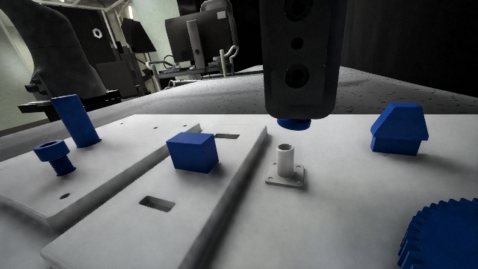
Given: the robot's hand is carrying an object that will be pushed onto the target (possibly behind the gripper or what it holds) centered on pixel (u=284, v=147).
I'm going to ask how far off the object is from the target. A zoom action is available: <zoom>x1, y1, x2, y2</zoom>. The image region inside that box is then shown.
<zoom>240, 90, 340, 190</zoom>
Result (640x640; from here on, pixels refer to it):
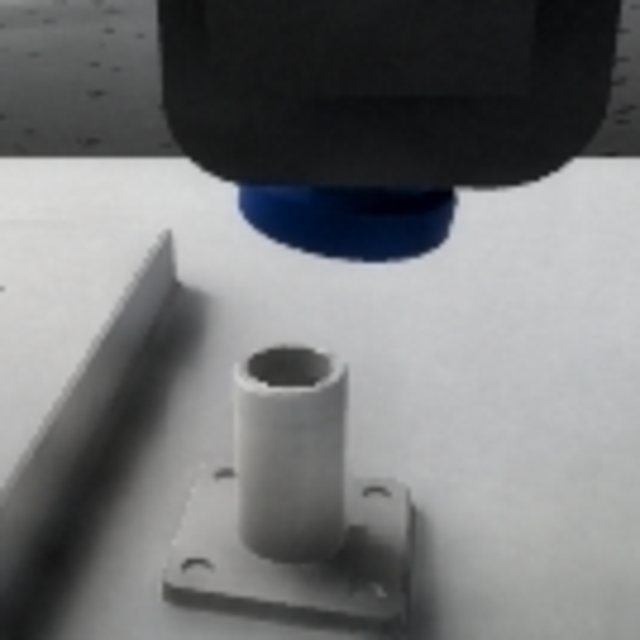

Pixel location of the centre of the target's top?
(289, 366)

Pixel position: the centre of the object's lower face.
(339, 220)

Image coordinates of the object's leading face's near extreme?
(341, 262)

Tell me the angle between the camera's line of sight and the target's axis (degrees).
61

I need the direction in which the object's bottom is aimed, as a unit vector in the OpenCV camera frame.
[-0.03, 0.89, 0.46]

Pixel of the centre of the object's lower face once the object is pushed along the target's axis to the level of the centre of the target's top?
(338, 382)

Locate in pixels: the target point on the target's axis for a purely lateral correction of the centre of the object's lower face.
(287, 209)

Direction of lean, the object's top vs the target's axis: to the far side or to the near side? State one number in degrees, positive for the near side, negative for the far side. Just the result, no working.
1

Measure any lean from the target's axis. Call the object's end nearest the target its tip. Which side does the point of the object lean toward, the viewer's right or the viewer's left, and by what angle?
The viewer's left, 9°

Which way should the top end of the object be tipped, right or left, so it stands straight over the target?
It should be tipped left.

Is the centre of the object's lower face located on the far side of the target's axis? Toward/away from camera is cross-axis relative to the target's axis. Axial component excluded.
No
